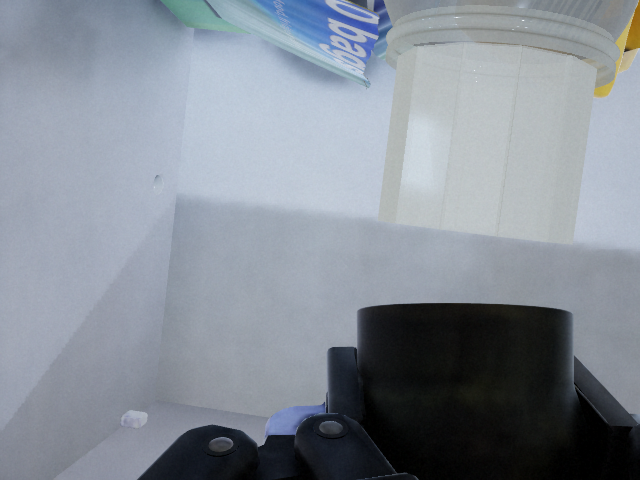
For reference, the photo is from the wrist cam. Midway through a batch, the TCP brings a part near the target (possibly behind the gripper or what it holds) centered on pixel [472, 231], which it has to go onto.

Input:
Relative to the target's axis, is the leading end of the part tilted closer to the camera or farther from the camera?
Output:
farther
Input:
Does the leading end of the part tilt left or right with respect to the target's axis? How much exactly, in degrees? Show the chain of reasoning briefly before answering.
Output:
Leading end at (462, 311)
30 mm back along its center line: (464, 452)
If it were straight, that would be at (444, 443)
The difference has a component of 20.1 px right
At about 4.69 px/mm, that's 20.1 / 4.69 = 4.3 mm
Its rear end leans asin(4.3 / 30) = 8° that way, so its leading end points left
So: 8° left
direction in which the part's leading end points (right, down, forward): [0.02, -0.98, 0.18]
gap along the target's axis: 17.9 mm
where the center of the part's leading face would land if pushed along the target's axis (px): (472, 231)
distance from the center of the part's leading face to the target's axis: 1.8 mm
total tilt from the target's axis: 15°
